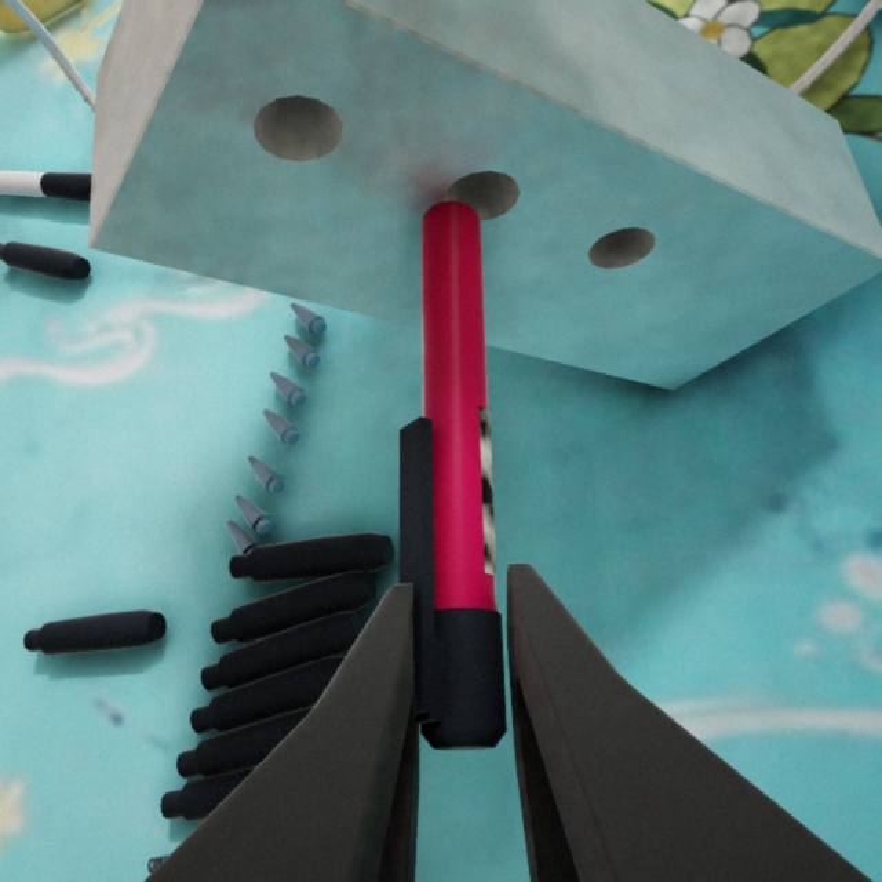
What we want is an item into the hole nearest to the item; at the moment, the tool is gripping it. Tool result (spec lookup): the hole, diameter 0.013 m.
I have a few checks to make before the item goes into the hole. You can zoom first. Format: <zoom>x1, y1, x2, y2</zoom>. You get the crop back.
<zoom>280, 90, 610, 420</zoom>
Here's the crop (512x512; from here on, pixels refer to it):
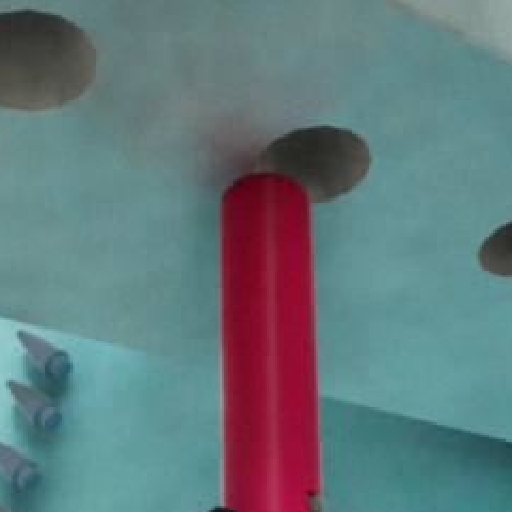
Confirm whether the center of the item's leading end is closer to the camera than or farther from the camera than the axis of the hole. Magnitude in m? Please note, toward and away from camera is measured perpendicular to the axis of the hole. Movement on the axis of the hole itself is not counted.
Farther, 0.0010 m
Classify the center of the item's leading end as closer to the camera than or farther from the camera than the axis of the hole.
Farther
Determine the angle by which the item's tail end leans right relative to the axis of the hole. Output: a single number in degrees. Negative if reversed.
-6.1
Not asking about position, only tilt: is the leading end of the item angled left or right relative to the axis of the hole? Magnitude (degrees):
Right, 6.1°
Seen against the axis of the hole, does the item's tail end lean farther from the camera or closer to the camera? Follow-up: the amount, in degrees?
Closer, 1.1°
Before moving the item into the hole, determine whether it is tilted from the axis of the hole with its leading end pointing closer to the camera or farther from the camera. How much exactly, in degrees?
Farther, 1.1°
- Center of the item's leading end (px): [264, 199]
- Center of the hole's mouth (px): [312, 167]
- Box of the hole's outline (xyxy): [254, 126, 370, 204]
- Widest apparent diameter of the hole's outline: 118 px
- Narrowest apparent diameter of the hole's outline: 76 px
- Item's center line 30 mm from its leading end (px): [270, 443]
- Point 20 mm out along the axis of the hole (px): [340, 322]
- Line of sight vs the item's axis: 51.7°
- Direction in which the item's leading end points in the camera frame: [-0.02, -0.92, 0.40]
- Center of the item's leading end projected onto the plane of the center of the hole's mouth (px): [262, 182]
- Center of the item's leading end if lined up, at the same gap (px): [315, 184]
